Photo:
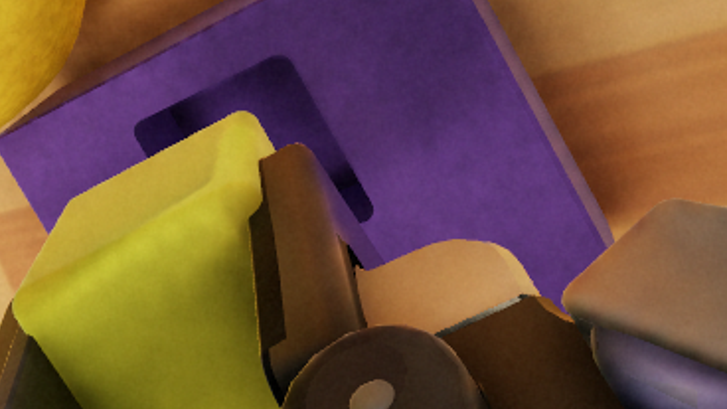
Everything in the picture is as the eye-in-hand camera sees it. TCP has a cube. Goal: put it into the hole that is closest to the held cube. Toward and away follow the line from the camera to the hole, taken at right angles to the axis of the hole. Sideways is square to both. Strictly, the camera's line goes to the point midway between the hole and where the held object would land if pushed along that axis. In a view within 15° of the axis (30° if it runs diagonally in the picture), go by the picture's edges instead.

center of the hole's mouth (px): (249, 169)
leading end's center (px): (208, 242)
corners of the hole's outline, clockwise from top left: (128, 126), (284, 49), (379, 216), (217, 276)
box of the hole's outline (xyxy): [128, 49, 379, 276]
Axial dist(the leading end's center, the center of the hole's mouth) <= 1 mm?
no
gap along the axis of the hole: 25.0 mm
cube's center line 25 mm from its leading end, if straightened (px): (148, 355)
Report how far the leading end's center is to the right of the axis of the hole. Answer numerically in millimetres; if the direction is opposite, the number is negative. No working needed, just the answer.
-0.4
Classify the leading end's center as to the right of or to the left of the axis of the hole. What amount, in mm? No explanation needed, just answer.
left, 0.4 mm
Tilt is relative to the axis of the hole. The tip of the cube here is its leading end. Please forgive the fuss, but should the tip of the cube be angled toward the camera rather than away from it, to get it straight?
Yes
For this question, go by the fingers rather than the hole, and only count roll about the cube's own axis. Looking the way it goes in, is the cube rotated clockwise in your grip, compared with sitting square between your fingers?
Yes
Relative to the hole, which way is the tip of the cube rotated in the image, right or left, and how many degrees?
Left, 9 degrees
